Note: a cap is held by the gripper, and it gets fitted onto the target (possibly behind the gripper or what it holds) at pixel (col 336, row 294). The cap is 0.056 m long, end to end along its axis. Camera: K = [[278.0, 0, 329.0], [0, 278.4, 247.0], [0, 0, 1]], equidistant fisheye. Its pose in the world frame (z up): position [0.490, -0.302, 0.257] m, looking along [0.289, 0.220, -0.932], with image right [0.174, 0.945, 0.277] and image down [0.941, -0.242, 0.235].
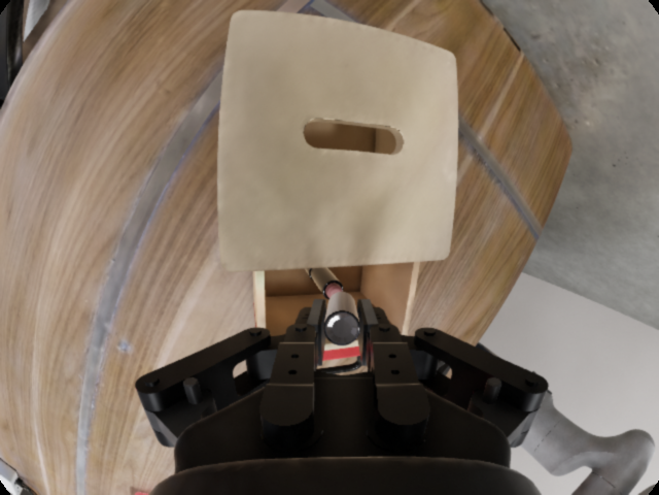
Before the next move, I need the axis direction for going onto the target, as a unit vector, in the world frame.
[0.00, 0.00, -1.00]
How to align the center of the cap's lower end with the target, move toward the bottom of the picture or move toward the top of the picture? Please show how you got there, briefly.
Leading end at [341, 304], target at [336, 294]
Gap along the axis ≈ 12.5 mm
Pushed straight on, it lands at [336, 297]
Its miss has a component of 3.6 px toward the bottom of the picture
Scale that way ≈ 1.26 px/mm
Offset = 3.6 / 1.26 = 2.9 mm
Answer: Up
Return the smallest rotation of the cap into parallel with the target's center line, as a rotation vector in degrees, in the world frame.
[-15, 17, 0]
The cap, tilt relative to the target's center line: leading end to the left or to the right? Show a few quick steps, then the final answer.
Leading end at [341, 304]
50 mm back along its center line: [342, 325]
If it were straight, that would be at [371, 343]
The difference has a component of 27.8 px to the left
At about 1.83 px/mm, that's 27.8 / 1.83 = 15.2 mm
Its rear end leans asin(15.2 / 50) = 18° that way, so its leading end points to the right
Answer: Right
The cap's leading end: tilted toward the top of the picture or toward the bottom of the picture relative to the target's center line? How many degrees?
Down, 14°
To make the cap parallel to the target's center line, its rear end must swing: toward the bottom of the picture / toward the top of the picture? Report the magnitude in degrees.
Down, 14°
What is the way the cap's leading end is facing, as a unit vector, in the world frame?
[0.29, 0.26, -0.92]
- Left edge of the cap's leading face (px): [328, 305]
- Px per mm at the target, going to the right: 1.3
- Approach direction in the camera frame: [-0.28, -0.23, 0.93]
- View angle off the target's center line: 29°
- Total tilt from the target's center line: 23°
